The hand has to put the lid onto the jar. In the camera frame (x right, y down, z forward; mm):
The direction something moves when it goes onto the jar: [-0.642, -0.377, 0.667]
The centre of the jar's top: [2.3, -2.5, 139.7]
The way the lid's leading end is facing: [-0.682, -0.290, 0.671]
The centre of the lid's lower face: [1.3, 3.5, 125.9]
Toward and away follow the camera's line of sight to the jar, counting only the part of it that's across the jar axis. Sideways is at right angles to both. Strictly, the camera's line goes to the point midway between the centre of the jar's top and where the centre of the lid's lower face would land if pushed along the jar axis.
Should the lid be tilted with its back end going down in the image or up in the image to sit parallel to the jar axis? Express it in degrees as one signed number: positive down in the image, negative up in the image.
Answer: 5
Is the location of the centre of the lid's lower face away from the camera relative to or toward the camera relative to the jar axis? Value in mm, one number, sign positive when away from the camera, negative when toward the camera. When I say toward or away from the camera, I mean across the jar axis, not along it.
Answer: -9
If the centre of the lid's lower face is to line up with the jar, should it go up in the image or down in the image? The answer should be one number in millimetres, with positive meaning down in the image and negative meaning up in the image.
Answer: -6
